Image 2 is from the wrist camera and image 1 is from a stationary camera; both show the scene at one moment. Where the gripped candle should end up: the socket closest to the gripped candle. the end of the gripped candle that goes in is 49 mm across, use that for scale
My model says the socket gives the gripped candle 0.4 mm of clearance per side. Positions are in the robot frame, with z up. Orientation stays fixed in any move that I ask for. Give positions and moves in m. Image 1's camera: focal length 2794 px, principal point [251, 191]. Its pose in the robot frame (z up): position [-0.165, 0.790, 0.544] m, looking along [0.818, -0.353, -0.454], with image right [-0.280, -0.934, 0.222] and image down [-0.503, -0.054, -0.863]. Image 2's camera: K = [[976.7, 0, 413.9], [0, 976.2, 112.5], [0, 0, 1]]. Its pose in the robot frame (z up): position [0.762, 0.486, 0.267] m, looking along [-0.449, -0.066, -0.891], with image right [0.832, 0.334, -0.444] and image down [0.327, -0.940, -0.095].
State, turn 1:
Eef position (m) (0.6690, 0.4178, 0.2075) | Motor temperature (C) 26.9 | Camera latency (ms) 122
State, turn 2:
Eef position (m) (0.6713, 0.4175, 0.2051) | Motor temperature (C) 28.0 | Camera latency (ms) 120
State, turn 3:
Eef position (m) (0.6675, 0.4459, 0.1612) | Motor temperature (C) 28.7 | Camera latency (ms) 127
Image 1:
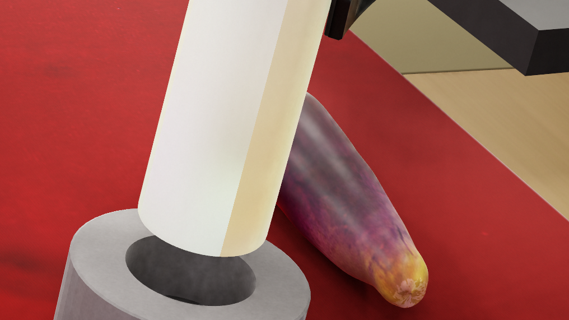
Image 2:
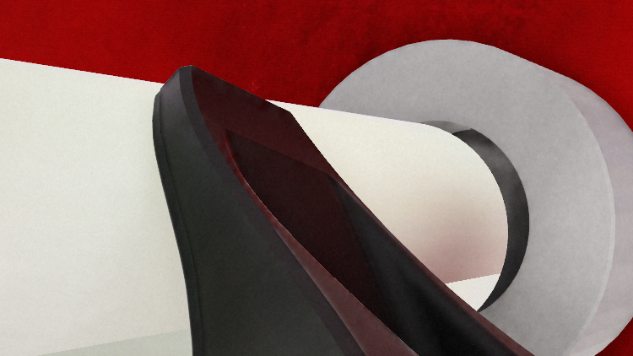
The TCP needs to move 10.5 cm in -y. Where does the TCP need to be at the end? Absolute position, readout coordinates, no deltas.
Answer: (0.6675, 0.3409, 0.1612)
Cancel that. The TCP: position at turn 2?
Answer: (0.6713, 0.4175, 0.2051)
